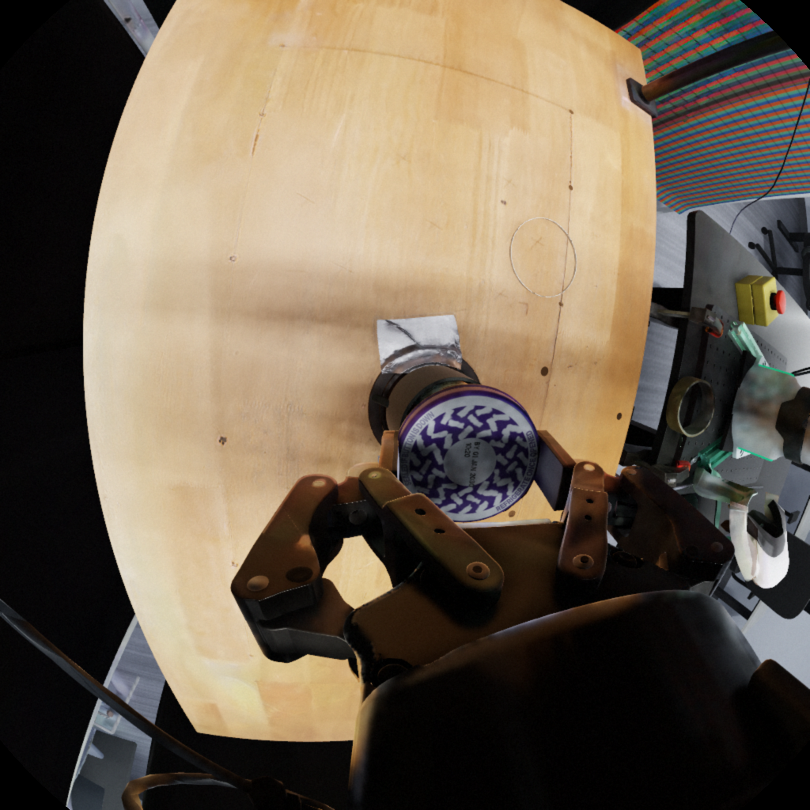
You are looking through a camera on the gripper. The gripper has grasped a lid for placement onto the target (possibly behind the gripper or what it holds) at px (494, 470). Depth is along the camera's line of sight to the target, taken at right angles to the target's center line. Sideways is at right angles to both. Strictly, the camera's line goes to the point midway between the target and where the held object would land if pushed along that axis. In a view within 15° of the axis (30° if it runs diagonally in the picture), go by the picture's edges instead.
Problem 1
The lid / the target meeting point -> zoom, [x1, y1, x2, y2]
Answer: [290, 280, 640, 630]
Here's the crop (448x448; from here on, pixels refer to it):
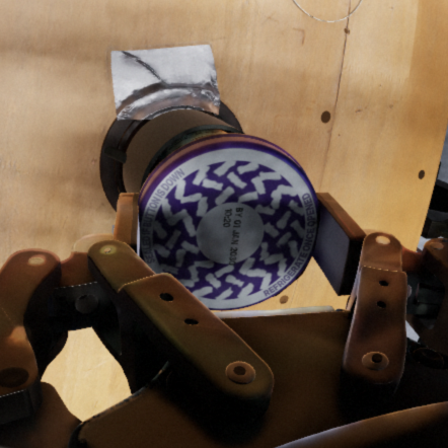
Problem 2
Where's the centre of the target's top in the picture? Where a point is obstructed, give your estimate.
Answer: [261, 244]
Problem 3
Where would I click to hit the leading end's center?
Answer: [226, 223]
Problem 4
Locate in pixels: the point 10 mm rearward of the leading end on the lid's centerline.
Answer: [231, 235]
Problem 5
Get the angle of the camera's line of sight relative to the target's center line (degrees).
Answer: 36.8
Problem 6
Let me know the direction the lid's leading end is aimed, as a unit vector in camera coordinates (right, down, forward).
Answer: [0.01, -0.31, 0.95]
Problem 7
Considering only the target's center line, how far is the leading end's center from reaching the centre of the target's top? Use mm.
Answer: 20.5 mm
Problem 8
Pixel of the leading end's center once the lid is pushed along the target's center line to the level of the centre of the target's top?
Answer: [207, 204]
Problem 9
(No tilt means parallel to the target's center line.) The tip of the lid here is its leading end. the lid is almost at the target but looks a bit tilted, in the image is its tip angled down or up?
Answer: its tip is angled up.
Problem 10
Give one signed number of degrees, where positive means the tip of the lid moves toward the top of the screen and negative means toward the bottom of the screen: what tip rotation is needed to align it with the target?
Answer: -11.8
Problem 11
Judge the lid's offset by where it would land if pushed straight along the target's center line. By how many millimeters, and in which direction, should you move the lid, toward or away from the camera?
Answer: 33.5 mm away from the camera
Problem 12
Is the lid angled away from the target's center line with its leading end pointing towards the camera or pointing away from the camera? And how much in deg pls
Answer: 7.3° away
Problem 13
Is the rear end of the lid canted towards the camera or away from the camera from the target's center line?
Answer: towards
